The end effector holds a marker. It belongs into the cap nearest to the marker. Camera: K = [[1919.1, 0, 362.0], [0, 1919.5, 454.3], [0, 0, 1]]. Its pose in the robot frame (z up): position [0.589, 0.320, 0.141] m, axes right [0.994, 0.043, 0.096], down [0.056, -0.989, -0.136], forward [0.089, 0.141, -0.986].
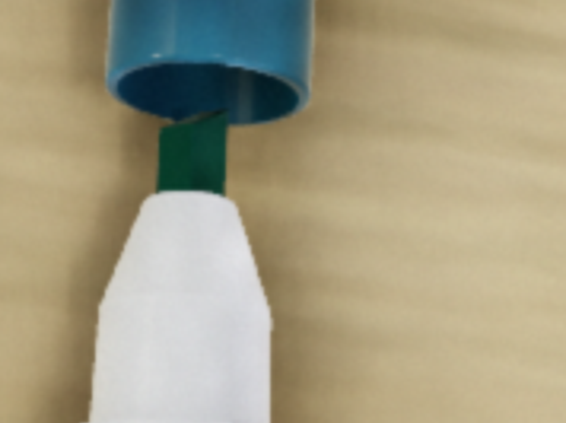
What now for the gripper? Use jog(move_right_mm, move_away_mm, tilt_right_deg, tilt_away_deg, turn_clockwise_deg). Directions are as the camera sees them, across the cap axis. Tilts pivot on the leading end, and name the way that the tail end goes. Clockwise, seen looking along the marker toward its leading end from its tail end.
jog(0.4, -1.8, -1, 0, 0)

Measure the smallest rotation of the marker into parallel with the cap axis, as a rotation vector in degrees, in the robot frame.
[0, 0, -1]

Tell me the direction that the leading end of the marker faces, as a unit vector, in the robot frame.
[-0.01, 1.00, -0.01]

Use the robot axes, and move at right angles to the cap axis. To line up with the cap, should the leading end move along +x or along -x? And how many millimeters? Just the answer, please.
0 mm

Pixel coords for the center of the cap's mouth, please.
[208, 94]

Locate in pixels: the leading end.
[202, 105]

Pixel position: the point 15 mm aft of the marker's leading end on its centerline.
[193, 308]

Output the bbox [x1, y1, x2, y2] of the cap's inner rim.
[117, 62, 298, 124]

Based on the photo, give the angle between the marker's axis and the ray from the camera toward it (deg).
71

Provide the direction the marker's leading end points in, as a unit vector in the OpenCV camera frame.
[0.03, -0.99, 0.15]

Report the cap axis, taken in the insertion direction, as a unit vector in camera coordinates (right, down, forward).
[0.04, -0.99, 0.15]

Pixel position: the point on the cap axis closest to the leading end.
[207, 97]

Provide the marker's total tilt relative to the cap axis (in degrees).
1
